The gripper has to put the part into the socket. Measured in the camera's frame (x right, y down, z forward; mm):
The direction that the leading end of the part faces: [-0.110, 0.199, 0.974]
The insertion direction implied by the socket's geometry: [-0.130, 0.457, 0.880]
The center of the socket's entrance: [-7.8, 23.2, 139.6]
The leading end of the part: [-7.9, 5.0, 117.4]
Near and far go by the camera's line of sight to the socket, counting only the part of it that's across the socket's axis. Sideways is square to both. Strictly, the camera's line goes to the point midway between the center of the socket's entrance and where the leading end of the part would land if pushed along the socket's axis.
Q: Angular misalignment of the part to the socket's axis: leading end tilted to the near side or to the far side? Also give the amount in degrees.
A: far side, 16°
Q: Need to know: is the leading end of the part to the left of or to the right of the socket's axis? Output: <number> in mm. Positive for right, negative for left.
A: -5
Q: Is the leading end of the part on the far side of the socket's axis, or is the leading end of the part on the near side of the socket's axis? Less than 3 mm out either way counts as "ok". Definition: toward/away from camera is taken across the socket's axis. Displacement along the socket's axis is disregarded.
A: far side
